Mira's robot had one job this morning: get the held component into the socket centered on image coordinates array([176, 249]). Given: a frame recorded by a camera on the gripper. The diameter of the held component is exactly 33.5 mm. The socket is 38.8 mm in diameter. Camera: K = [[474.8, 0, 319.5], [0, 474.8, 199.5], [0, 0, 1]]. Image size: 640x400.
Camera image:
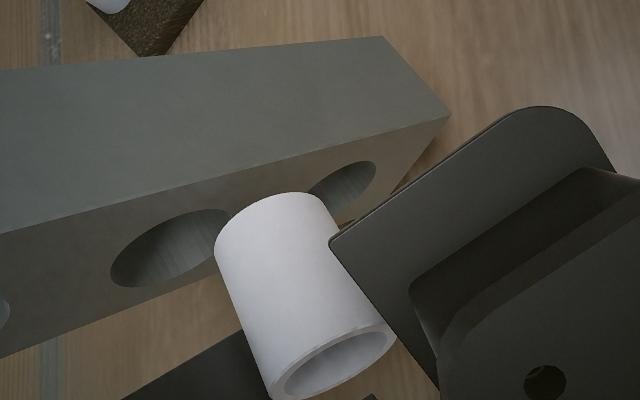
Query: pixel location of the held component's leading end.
x=271, y=233
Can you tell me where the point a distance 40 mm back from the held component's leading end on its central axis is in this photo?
x=335, y=362
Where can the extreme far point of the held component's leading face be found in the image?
x=281, y=262
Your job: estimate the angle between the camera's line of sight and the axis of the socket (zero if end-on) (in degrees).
65°
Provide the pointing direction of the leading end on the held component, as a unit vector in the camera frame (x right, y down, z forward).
[-0.43, -0.71, 0.56]
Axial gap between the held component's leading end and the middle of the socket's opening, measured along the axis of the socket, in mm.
15.2 mm
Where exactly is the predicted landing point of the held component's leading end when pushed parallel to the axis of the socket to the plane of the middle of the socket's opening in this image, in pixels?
x=246, y=192
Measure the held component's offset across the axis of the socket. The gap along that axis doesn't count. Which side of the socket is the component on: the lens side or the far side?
the lens side
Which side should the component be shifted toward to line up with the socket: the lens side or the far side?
the far side
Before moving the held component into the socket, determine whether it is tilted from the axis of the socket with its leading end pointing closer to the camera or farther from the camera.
farther
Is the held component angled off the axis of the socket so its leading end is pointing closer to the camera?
no
